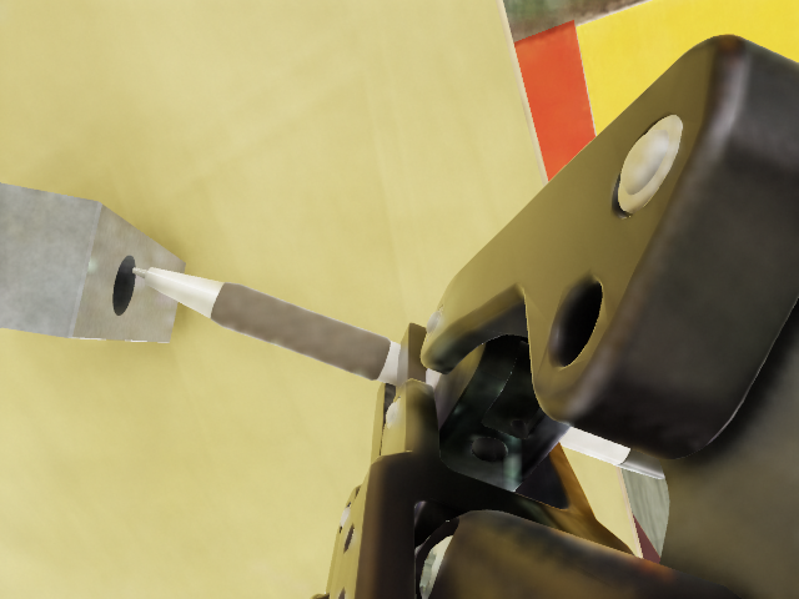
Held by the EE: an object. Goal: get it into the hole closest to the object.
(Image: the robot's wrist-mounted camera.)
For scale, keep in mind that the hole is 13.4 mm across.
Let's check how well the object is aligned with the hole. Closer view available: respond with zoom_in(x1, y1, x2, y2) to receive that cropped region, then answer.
zoom_in(80, 110, 340, 370)
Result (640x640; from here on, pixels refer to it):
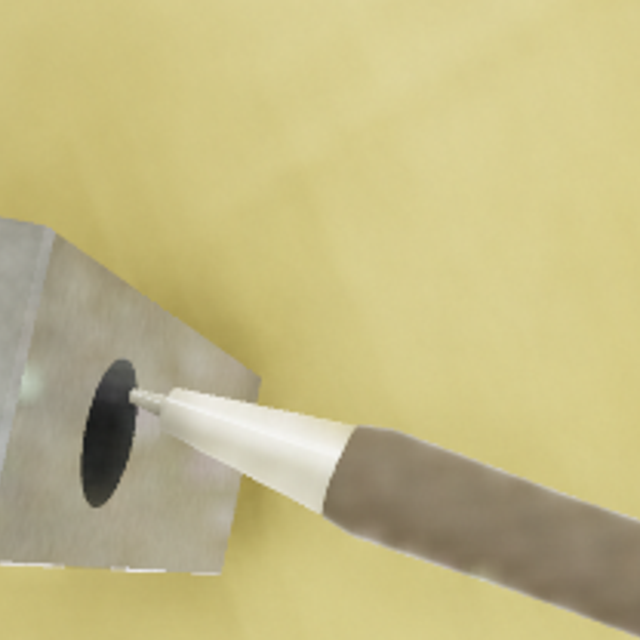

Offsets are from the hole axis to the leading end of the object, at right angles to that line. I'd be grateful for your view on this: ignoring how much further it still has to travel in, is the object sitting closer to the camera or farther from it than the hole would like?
closer

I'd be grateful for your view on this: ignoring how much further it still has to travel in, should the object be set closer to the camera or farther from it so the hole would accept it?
farther

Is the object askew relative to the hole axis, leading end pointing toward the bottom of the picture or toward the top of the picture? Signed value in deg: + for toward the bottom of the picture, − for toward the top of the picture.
-10

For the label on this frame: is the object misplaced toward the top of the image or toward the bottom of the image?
Top

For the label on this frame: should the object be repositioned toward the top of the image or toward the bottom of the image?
Bottom

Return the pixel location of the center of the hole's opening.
(110, 432)

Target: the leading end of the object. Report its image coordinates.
(132, 395)

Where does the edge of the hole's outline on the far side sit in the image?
(134, 435)

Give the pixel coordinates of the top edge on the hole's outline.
(125, 357)

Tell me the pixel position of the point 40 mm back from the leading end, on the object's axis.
(571, 554)

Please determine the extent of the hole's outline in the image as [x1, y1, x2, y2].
[81, 357, 137, 508]

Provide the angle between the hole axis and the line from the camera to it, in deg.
73 deg

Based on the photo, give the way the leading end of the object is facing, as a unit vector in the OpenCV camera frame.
[-0.93, -0.35, -0.13]

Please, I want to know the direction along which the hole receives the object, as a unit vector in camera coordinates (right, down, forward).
[-0.98, -0.17, -0.14]

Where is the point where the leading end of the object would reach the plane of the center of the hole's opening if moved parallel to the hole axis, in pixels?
(104, 390)

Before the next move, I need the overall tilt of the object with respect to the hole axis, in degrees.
10 deg
